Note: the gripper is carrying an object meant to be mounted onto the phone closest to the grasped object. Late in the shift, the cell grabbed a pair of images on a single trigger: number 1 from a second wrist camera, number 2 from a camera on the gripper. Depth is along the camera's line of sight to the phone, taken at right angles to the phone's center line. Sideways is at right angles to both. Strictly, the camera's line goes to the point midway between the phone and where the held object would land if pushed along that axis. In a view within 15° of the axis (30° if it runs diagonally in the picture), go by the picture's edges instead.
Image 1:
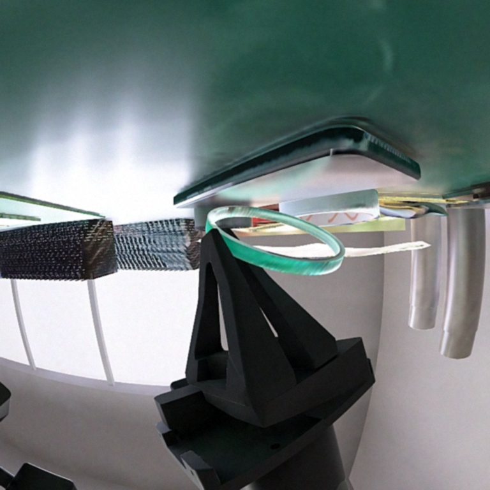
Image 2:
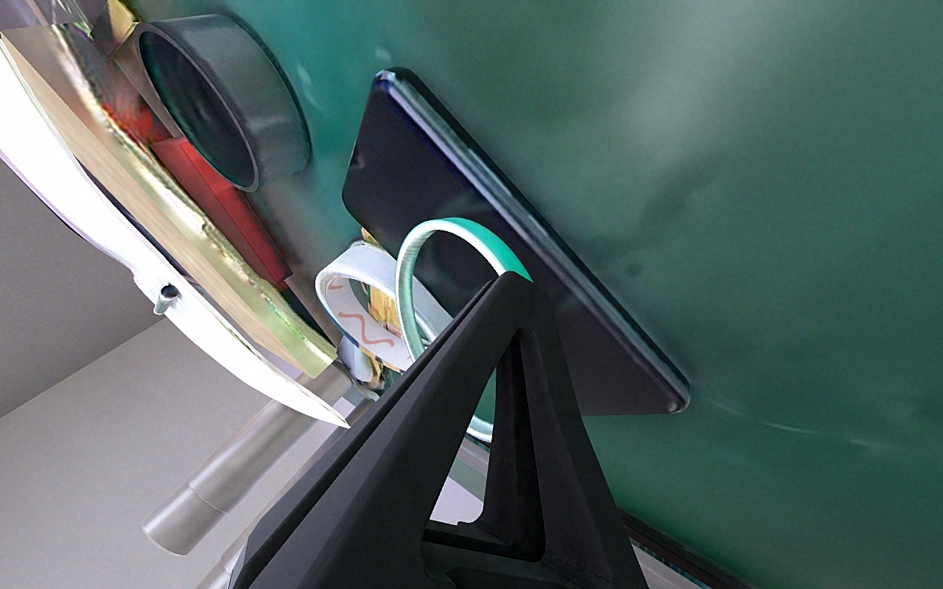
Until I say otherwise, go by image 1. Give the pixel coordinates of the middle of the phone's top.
[273, 194]
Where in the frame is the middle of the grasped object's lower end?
[277, 228]
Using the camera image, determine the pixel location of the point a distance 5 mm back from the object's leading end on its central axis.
[275, 235]
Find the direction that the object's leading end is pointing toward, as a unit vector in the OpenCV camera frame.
[0.21, -0.90, -0.38]
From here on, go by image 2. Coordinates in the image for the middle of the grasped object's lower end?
[464, 328]
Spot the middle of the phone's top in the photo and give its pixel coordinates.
[489, 292]
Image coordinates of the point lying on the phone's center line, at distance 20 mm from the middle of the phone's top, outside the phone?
[463, 325]
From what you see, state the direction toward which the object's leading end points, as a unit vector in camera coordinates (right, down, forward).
[0.76, -0.26, 0.60]
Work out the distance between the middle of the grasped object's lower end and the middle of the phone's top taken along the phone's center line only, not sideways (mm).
20.1
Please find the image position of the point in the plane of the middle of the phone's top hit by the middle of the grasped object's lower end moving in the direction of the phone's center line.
[491, 295]
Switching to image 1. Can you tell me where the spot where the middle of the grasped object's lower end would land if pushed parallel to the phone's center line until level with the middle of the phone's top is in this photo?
[276, 193]
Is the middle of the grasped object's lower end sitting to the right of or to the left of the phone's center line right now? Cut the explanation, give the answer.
right
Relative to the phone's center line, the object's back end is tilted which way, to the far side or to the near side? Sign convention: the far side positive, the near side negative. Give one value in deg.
18
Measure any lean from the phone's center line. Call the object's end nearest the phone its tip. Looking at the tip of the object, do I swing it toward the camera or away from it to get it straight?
Away
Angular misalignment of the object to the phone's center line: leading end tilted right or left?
right
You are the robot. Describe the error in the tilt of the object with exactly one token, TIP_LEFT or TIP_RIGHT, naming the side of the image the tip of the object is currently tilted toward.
TIP_RIGHT
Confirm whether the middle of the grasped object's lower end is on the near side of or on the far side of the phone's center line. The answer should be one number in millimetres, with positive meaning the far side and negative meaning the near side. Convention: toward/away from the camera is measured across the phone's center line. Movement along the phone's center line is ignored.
-0.6
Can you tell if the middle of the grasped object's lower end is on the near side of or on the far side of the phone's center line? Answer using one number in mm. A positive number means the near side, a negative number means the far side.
0.6
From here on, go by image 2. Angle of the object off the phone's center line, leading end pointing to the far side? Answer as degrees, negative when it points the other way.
7
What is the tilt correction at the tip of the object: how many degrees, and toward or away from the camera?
7° toward the camera
